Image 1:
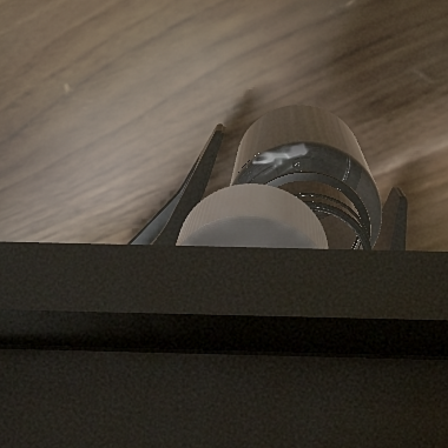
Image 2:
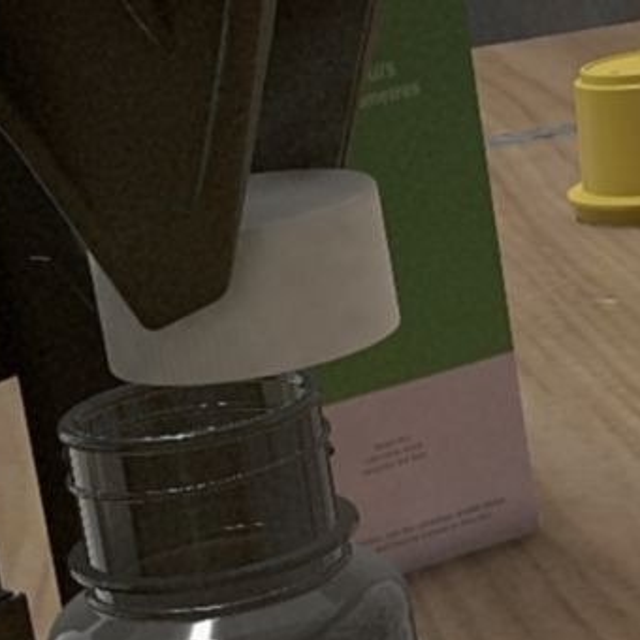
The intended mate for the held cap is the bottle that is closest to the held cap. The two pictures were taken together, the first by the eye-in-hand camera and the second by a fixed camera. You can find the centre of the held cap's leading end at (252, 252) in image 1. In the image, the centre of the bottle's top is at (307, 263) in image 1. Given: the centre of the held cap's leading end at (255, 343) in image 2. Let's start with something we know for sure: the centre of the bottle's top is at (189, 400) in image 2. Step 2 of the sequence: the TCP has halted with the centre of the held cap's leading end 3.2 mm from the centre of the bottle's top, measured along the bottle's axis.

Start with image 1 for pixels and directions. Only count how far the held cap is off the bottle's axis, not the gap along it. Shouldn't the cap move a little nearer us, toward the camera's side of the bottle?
No
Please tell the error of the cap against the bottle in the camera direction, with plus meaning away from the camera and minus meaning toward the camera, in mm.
-4 mm
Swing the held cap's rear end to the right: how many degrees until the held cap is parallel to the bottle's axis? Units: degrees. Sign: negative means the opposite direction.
0
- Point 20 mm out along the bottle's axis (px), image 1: (310, 306)
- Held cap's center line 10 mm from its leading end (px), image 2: (241, 267)
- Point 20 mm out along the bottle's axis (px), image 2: (161, 243)
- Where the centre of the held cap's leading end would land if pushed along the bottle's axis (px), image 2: (259, 367)
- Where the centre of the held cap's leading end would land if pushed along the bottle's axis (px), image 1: (252, 247)
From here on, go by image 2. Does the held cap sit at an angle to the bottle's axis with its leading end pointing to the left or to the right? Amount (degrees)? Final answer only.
1° right
